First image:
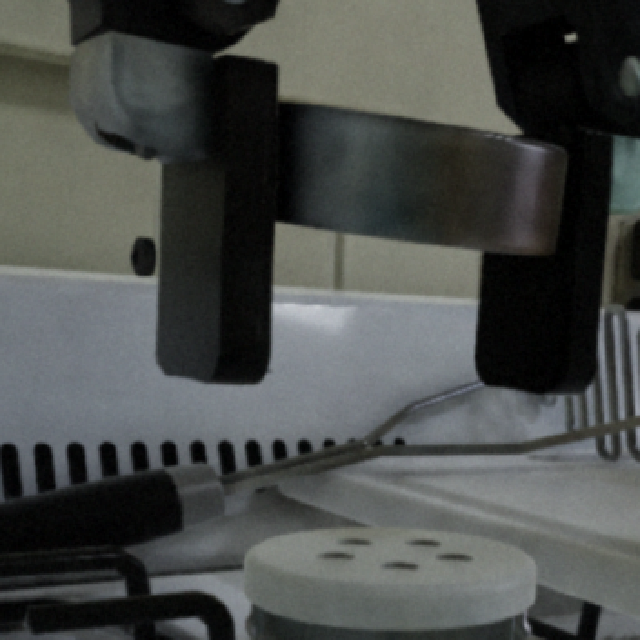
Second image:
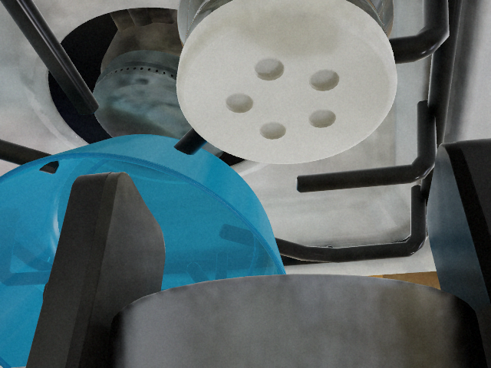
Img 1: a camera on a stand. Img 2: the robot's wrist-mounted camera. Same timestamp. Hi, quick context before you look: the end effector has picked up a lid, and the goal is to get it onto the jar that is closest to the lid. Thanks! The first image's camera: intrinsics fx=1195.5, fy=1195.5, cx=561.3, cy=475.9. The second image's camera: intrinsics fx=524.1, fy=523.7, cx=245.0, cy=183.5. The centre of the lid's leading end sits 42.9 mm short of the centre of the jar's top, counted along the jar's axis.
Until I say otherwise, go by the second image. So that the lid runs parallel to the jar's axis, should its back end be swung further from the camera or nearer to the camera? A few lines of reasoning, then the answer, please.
If it were straight, the lid would be seen about 70° from end-on
It's seen about 77° from end-on
Its back end leans 77 - 70 = 7° further from the camera, so its leading end points nearer to the camera
So: Nearer
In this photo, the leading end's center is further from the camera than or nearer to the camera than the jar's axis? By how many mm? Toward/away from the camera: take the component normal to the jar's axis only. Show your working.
The second image: leading end at (289, 327), jar at (285, 102)
The first image: leading end at (394, 232), jar at (393, 552)
Let g be the gap along the axis, d the offset away from the second image's camera, and s the offset to the right in the second image
s ≈ -0.1 mm
In the second image it looks 28.0 mm out along the axis: 0.72 g + 0.69 d = 28.0
In the first image it looks 42.8 mm out along the axis: 0.98 g - 0.19 d + 0.08 s = 42.8
Solving: g = 42.9 mm, d = -4.2 mm
So: 4.2 mm nearer
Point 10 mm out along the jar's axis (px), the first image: (396, 479)
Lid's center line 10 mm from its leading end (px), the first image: (402, 156)
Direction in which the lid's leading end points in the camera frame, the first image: [-0.14, 0.97, 0.22]
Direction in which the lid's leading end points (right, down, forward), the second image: [0.00, -0.88, 0.47]
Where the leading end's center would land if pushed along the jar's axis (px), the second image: (284, 84)
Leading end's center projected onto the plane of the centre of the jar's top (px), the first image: (380, 545)
